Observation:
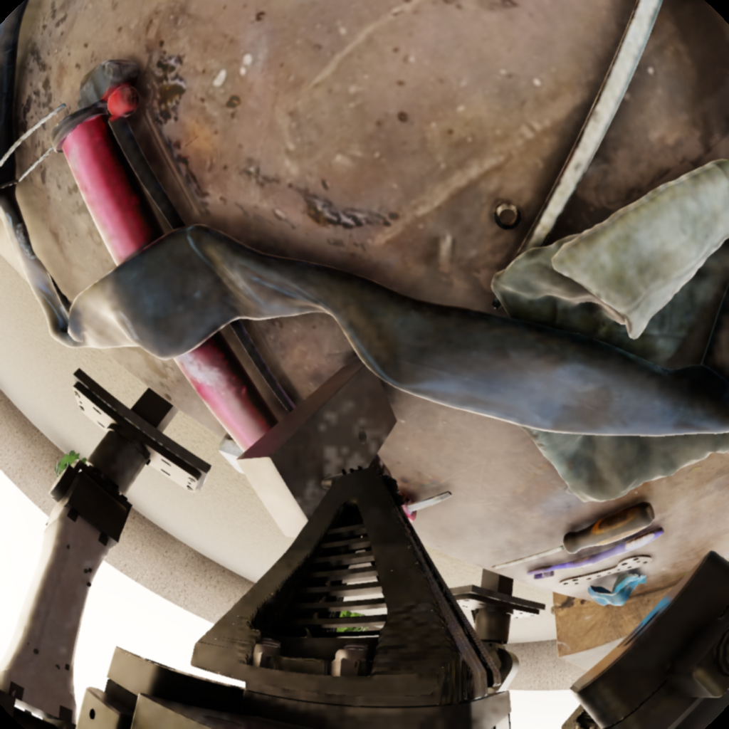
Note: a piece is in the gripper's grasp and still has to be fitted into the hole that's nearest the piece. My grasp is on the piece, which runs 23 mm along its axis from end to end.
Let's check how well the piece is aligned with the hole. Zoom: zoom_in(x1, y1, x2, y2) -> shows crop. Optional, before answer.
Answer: zoom_in(270, 440, 370, 540)
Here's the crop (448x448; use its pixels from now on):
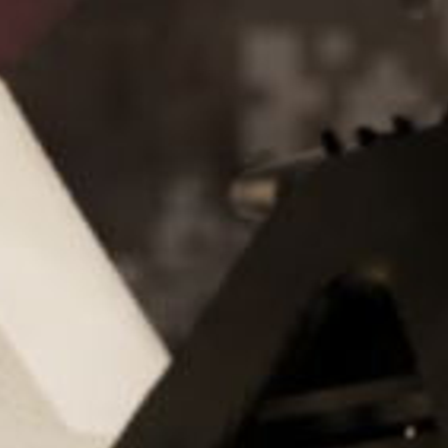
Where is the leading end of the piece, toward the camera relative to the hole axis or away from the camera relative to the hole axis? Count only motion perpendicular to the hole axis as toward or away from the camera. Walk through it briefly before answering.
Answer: Leading end at (241, 192), hole at (260, 191)
Gap along the axis ≈ 0.8 mm
Pushed straight in, it lands at (234, 192)
Its miss has a component of 26.1 px toward the camera
Scale that way ≈ 7.45 px/mm
Offset = 26.1 / 7.45 = 3.5 mm
=> toward
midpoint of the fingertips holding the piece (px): (416, 163)
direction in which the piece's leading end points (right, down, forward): [-0.83, 0.26, 0.49]
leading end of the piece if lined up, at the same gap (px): (267, 191)
